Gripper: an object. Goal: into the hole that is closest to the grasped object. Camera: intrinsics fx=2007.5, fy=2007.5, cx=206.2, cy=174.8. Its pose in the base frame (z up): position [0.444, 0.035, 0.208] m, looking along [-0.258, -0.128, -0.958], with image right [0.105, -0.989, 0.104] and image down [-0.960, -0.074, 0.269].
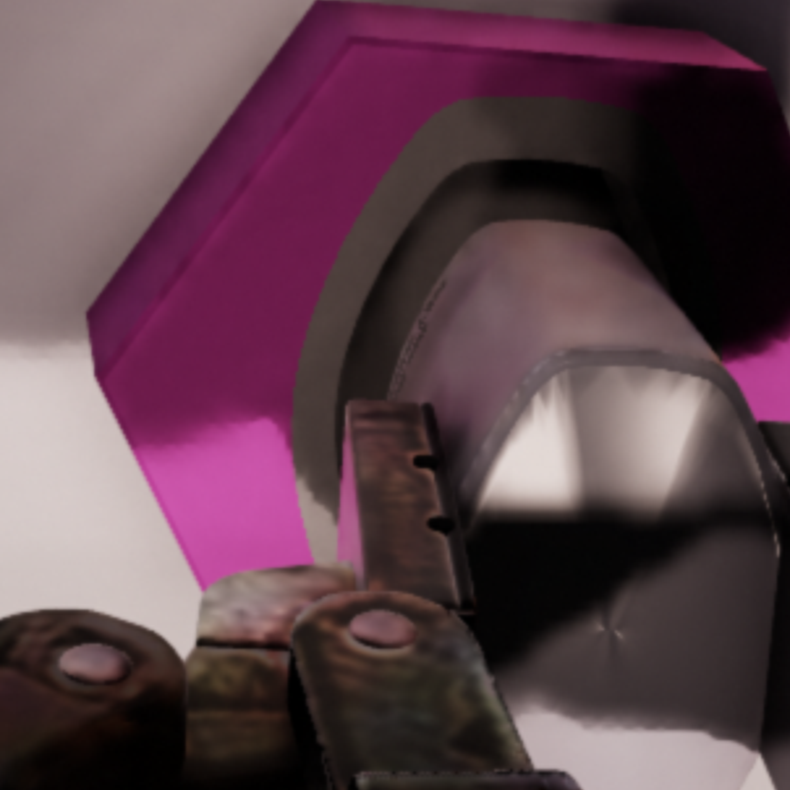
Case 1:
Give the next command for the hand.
Tilt the object's back end 7.0° to the right and 5.2° toward the bottom of the picture, pivoting on its leading end. Then guide it straight in.
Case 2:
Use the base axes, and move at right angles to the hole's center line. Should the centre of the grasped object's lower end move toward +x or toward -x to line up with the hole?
+x
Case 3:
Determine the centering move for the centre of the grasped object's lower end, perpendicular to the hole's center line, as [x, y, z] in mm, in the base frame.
[1.9, 0.6, 0.0]
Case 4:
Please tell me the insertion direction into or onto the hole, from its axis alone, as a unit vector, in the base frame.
[0.00, 0.00, -1.00]
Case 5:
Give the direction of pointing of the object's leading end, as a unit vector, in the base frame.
[-0.08, -0.13, -0.99]
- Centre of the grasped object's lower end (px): (527, 448)
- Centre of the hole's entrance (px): (508, 405)
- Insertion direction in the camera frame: [-0.10, -0.27, 0.96]
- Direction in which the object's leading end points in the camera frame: [0.02, -0.18, 0.98]
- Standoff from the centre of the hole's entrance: 6.6 mm
